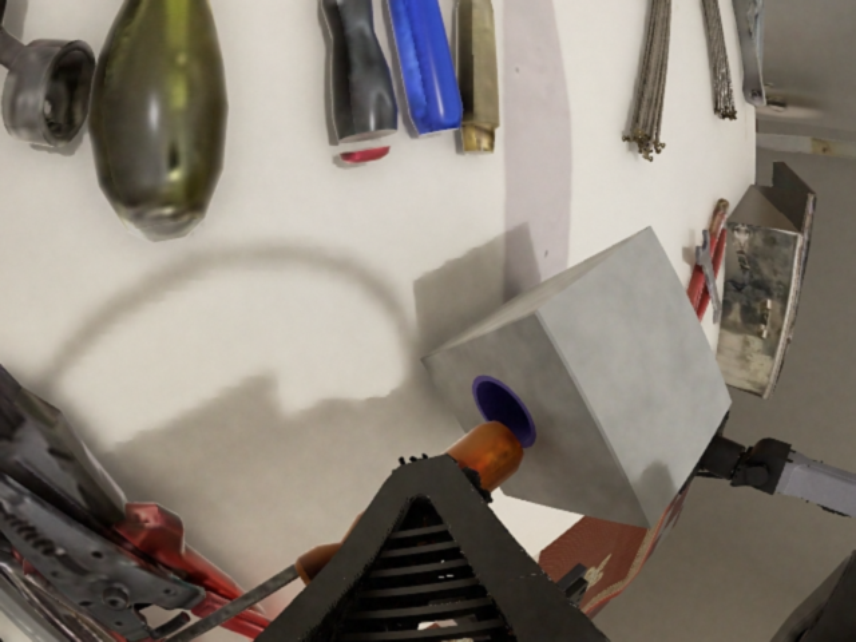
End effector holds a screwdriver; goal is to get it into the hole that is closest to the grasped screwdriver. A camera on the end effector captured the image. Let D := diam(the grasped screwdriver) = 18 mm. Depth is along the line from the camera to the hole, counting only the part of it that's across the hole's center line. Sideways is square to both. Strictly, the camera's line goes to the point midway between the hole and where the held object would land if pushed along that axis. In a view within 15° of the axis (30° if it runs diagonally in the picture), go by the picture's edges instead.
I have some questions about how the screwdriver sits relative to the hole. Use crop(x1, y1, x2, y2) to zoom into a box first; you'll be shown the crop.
crop(430, 350, 590, 510)
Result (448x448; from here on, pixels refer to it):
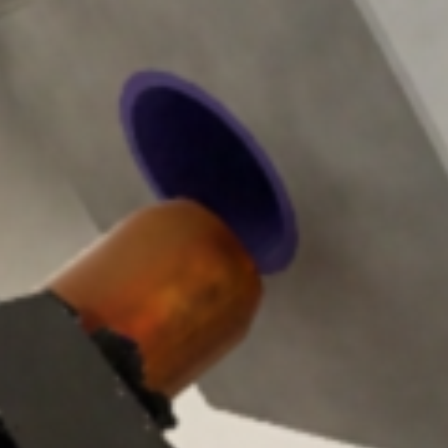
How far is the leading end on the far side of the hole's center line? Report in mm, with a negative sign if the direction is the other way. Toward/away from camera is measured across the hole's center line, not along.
-3
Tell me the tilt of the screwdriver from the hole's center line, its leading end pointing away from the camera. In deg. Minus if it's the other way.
-2
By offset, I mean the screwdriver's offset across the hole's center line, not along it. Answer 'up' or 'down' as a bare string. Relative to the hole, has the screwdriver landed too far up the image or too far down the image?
down
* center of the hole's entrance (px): [204, 175]
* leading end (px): [214, 254]
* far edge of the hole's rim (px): [171, 206]
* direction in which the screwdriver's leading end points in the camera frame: [0.78, -0.48, 0.40]
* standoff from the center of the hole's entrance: 6 mm
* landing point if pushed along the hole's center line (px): [256, 218]
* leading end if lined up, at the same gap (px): [162, 209]
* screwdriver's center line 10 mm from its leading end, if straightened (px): [143, 313]
